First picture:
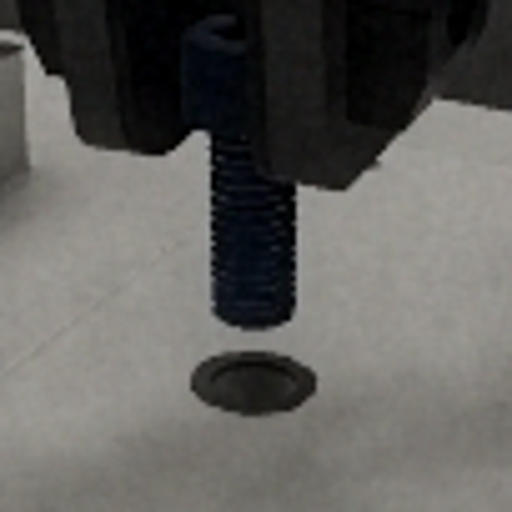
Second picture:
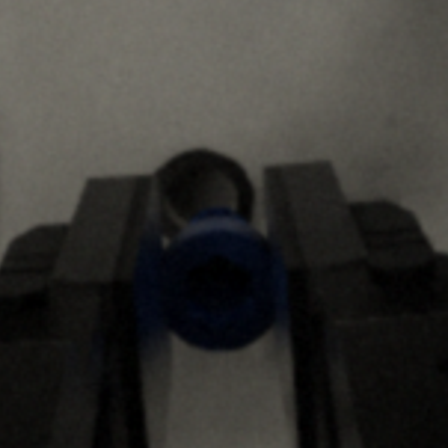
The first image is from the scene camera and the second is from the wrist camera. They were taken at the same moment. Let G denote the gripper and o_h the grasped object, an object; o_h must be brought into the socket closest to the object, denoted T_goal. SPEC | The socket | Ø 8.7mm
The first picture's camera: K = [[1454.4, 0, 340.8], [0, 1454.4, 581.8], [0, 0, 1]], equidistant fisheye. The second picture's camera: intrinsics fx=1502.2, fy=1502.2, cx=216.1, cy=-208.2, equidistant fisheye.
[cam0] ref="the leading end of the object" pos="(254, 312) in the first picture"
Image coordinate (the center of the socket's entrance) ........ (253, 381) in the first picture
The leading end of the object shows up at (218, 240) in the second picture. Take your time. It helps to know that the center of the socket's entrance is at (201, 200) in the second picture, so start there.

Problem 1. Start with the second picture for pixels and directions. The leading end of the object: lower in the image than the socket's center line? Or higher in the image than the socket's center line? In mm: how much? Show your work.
Leading end at (218, 240), socket at (201, 200)
Gap along the axis ≈ 9.8 mm
Pushed straight in, it lands at (218, 227)
Its miss has a component of 27.2 px down in the image
Scale that way ≈ 8.09 px/mm
Offset = 27.2 / 8.09 = 3.4 mm
=> Lower, 3.4 mm
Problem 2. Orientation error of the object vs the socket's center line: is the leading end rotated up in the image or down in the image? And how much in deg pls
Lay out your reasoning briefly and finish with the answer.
Leading end at (218, 240)
20 mm back along its center line: (219, 275)
If it were straight, that would be at (220, 271)
The difference has a component of 4.4 px down in the image
At about 9.54 px/mm, that's 4.4 / 9.54 = 0.5 mm
Its rear end leans asin(0.5 / 20) = 1° that way, so its leading end points up in the image
=> Up, 1 degree
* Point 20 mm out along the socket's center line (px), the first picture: (255, 197)
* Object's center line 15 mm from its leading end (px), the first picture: (253, 166)
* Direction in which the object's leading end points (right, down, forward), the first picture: [-0.02, 0.78, 0.62]
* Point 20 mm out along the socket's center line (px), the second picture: (200, 225)
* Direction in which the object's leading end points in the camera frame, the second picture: [0.00, 0.12, 0.99]
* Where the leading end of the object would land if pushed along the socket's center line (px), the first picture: (253, 401)
